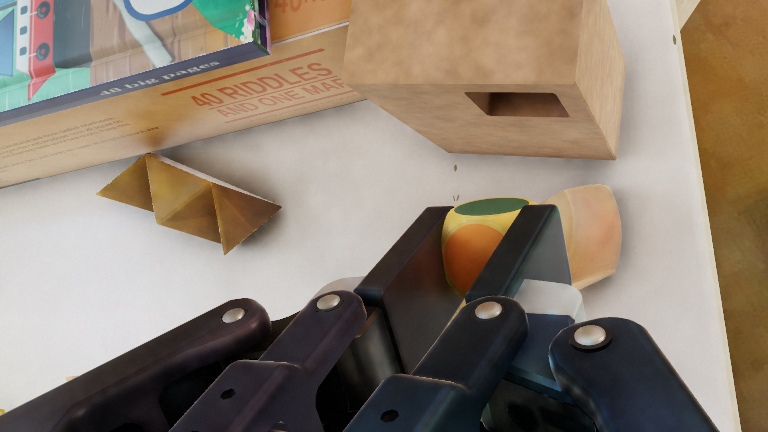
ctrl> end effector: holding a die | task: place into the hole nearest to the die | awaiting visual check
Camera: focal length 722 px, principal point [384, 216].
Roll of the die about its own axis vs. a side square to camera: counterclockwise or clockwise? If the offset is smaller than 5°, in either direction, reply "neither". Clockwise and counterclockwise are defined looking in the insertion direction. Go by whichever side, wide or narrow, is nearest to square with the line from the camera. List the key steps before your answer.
Across its leading end, its midline runs from [451, 206] to [533, 205]
Square to the camera, that would run from [447, 210] to [535, 201]
So it's rolled about 22° counterclockwise
Answer: Counterclockwise
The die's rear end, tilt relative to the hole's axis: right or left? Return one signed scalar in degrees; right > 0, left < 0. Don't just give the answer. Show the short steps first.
Leading end at [491, 206]
10 mm back along its center line: [495, 249]
If it were straight, that would be at [485, 251]
The difference has a component of 9.3 px right
At about 4.57 px/mm, that's 9.3 / 4.57 = 2.0 mm
Its rear end leans asin(2.0 / 10) = 12° that way, so its leading end points left
Answer: 12
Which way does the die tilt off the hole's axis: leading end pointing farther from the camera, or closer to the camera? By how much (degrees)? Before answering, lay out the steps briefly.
If it were straight, the die would be seen about 83° from end-on
It's seen about 103° from end-on
Its rear end leans 103 - 83 = 20° farther from the camera, so its leading end points closer to the camera
Answer: Closer, 20°
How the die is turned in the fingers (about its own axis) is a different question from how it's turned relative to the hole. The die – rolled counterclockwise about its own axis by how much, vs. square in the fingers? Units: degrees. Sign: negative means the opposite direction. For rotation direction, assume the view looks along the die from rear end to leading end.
-1
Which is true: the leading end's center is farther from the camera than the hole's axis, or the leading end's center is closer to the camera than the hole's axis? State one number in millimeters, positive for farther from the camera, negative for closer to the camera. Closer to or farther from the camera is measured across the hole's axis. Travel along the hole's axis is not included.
-4.0
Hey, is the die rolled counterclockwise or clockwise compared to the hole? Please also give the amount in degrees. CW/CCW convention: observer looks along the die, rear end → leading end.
Counterclockwise, 5°
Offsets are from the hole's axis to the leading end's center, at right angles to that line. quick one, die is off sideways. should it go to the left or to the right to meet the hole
to the right
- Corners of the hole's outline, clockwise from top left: [462, 91], [554, 92], [571, 117], [487, 115]
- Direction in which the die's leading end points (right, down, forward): [-0.13, -0.97, -0.22]
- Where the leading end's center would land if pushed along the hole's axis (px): [503, 99]
